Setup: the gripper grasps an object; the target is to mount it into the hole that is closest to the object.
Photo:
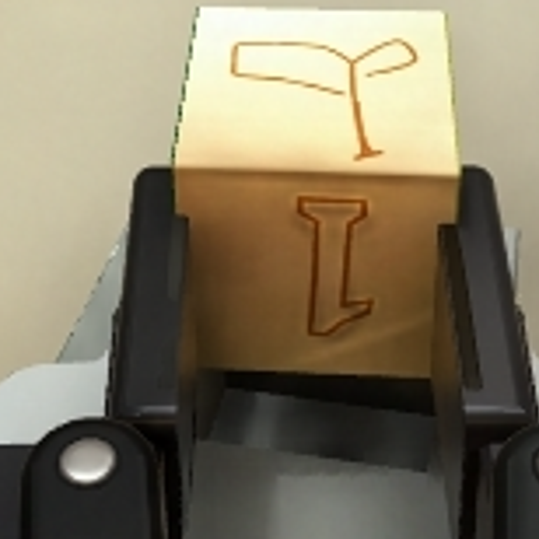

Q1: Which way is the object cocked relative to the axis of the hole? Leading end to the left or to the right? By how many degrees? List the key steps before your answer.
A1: Leading end at (318, 281)
20 mm back along its center line: (317, 151)
If it were straight, that would be at (317, 136)
The difference has a component of 0.0 px to the left
At about 8.7 px/mm, that's 0.0 / 8.7 = 0.0 mm
Its rear end leans asin(0.0 / 20) = 0° that way
Final answer: 0°
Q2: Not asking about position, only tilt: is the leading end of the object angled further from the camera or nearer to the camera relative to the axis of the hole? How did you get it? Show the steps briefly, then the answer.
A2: If it were straight, the object would be seen about 55° from end-on
It's seen about 46° from end-on
Its rear end leans 55 - 46 = 9° nearer to the camera, so its leading end points further from the camera
Final answer: Further
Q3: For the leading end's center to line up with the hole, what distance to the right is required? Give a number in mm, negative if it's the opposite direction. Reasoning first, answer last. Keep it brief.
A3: Leading end at (318, 281), hole at (315, 367)
Gap along the axis ≈ 12.9 mm
Pushed straight in, it lands at (318, 368)
Its miss has a component of 2.8 px to the right
Scale that way ≈ 8.07 px/mm
Offset = 2.8 / 8.07 = 0.3 mm
Final answer: -0.3
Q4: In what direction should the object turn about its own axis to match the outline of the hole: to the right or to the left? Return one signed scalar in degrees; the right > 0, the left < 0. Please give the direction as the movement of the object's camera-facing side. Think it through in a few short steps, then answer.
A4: Across its leading end, its midline runs from (195, 276) to (442, 285)
Matched to the hole, that would run from (198, 264) to (442, 298)
So it's rolled about 8° to the right
Final answer: -8
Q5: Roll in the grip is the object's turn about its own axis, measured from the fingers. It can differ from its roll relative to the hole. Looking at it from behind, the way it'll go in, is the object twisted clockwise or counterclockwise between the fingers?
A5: clockwise
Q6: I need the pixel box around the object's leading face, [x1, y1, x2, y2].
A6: [183, 195, 448, 381]
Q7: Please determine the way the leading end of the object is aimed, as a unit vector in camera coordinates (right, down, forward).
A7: [0.04, 0.87, 0.50]
